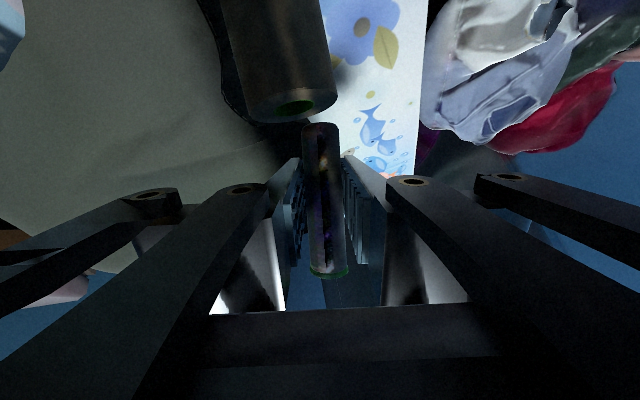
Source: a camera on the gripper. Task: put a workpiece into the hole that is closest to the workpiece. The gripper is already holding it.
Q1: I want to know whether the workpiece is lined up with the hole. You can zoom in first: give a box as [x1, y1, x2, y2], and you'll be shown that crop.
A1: [130, 40, 380, 290]
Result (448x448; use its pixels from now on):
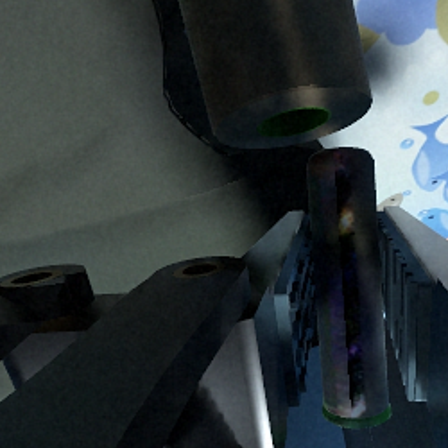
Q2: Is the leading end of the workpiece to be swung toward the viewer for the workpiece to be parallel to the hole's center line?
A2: Yes
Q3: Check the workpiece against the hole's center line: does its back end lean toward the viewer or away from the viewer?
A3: Toward
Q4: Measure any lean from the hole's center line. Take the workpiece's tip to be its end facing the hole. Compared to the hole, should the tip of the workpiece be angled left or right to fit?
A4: Left.
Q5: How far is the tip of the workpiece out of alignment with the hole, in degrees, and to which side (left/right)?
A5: 9.6 degrees, right
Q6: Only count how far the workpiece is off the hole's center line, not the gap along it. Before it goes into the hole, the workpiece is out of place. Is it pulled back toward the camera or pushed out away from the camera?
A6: Pulled back
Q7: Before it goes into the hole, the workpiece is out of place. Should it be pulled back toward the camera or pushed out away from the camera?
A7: Pushed out
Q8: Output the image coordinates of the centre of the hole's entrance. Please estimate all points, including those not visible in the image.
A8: (294, 123)
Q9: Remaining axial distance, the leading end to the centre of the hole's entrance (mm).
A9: 12.2 mm
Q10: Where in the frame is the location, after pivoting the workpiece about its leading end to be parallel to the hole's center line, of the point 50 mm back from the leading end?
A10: (378, 337)
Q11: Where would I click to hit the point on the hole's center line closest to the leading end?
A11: (305, 168)
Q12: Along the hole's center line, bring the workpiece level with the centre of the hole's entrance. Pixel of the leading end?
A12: (329, 108)
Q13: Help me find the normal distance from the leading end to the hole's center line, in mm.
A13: 11.0 mm
